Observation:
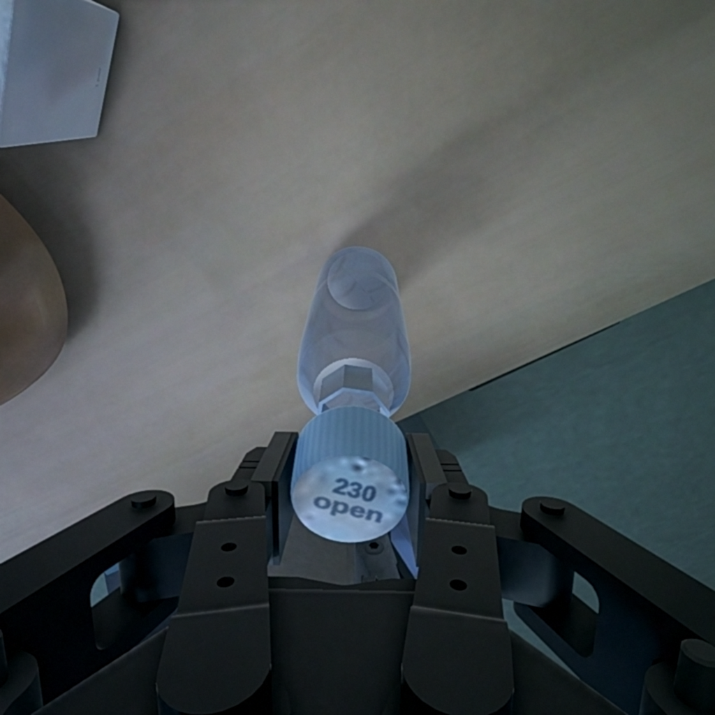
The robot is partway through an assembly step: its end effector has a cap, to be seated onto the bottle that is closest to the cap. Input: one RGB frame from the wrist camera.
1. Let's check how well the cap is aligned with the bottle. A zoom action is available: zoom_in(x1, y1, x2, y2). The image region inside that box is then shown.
zoom_in(240, 270, 480, 510)
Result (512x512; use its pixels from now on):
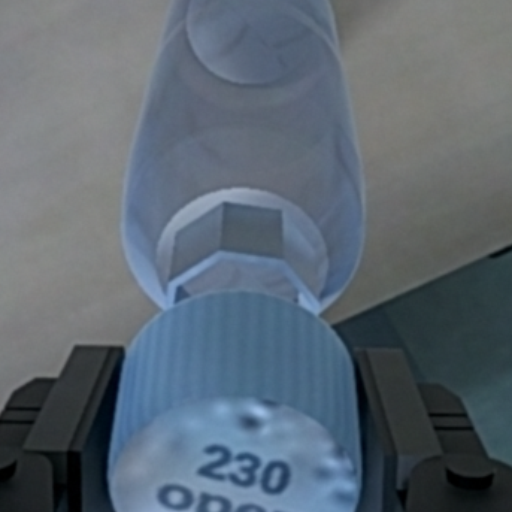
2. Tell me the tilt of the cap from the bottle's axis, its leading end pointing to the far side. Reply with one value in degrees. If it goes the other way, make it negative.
-1
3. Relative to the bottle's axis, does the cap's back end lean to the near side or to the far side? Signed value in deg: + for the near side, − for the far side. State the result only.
-1
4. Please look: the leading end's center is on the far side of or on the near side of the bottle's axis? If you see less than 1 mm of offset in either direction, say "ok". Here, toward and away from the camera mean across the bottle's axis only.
Near side
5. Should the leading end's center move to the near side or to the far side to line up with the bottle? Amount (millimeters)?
9.6 mm to the far side
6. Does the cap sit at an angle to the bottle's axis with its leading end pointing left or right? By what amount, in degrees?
0 degrees
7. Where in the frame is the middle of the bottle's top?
[239, 320]
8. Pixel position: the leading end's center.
[238, 384]
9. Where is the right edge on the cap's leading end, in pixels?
[355, 388]
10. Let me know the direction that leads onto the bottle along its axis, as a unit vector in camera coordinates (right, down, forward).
[0.01, -0.44, 0.90]
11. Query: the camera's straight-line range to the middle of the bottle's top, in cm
19.2 cm
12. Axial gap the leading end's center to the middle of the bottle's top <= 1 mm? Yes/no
No
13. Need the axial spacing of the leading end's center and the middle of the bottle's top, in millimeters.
31.3
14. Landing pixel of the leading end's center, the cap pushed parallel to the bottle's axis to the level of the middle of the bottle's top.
[242, 273]
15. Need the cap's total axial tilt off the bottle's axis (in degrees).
1
